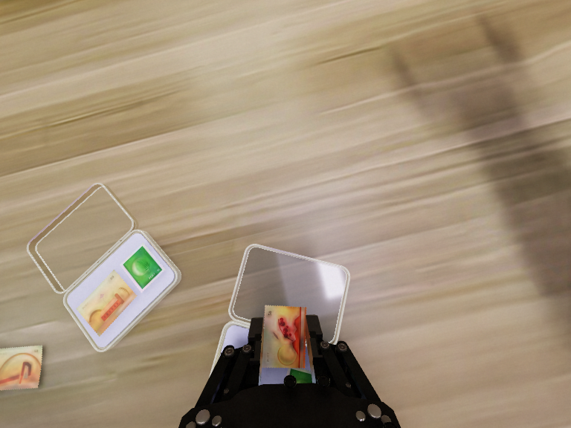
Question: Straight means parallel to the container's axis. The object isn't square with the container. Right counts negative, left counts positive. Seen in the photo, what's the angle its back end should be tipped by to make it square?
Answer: 5°

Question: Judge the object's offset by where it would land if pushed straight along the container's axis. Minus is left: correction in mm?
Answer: -3.9 mm
